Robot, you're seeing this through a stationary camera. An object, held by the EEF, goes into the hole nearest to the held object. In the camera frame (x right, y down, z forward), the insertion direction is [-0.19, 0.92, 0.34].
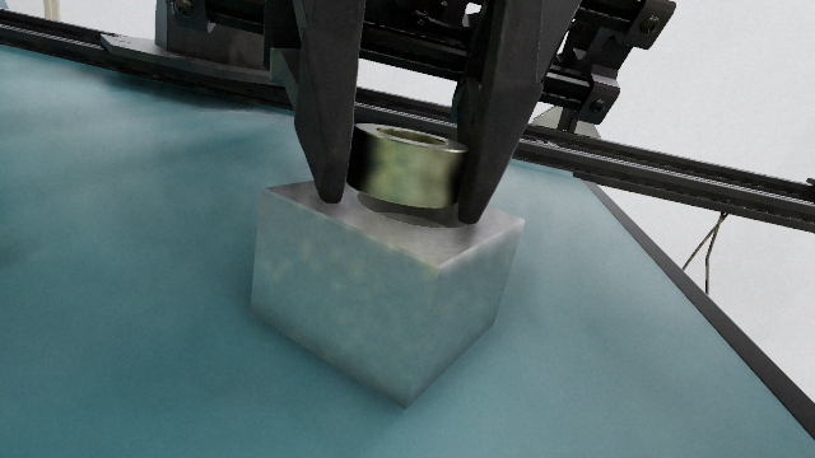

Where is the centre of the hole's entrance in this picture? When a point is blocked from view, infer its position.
(415, 205)

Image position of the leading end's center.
(401, 189)

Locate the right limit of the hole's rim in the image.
(473, 217)

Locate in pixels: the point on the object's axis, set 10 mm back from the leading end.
(410, 145)

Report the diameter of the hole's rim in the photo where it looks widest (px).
118

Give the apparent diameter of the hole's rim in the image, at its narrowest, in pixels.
35

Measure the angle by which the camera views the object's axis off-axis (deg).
77

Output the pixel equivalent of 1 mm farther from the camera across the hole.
1.3

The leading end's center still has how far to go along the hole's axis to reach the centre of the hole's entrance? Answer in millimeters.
4 mm

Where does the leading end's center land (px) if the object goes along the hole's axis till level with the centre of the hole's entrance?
(398, 206)

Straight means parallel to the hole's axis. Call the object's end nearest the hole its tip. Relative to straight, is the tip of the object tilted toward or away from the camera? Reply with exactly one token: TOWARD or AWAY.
TOWARD

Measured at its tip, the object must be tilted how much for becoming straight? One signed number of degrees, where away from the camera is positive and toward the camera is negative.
+2°

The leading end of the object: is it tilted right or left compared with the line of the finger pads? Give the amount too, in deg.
1° right

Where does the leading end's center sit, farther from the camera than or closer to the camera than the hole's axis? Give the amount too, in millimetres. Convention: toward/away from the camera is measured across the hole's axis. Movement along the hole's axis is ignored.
4 mm closer

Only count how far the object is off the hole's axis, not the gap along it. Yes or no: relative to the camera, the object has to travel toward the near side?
No
